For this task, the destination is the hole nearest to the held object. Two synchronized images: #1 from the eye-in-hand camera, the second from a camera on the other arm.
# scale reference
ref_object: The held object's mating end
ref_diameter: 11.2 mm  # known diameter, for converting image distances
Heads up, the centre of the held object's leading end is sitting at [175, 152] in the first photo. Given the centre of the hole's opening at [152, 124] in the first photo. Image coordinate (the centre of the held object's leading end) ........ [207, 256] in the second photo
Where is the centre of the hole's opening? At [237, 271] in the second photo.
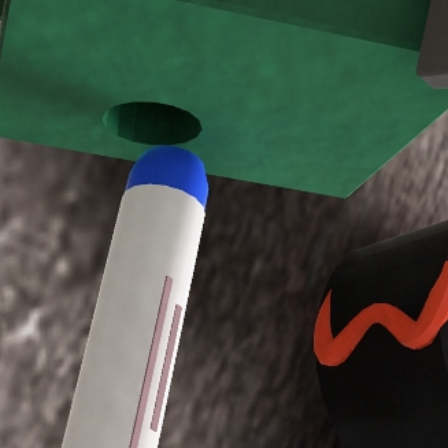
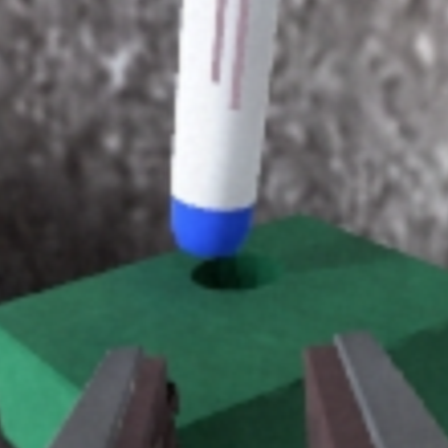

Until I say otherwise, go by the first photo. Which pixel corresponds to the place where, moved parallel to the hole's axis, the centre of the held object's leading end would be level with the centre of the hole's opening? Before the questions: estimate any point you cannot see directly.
[177, 133]

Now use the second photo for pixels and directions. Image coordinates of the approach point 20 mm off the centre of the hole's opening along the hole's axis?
[227, 124]

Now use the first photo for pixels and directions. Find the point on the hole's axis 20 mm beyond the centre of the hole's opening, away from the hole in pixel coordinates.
[138, 262]

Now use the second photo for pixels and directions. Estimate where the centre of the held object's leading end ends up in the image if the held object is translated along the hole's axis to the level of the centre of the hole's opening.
[209, 276]

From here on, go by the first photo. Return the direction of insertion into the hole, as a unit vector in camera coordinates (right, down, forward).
[0.09, -0.96, 0.28]

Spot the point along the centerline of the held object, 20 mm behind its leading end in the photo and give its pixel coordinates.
[146, 280]

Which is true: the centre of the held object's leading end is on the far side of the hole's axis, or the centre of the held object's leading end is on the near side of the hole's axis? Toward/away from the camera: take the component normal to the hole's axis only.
far side

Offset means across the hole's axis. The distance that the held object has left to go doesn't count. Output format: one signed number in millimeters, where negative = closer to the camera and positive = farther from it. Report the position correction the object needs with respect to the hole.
-2.0

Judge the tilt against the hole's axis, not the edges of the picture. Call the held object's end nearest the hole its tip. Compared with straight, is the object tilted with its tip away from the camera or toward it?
It's tilted with its tip away from the camera.

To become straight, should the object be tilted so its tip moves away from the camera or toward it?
It should be tilted so its tip moves toward the camera.

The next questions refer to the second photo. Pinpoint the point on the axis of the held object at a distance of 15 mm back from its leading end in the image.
[217, 146]

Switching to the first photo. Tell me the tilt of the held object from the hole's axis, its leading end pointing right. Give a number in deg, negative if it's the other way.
+6

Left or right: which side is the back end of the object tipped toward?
Left

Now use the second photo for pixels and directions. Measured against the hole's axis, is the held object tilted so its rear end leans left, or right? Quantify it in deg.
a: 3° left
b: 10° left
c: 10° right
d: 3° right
c

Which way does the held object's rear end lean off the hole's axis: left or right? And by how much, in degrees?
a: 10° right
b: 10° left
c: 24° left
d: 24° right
a

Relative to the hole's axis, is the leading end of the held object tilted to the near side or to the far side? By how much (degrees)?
1° to the far side
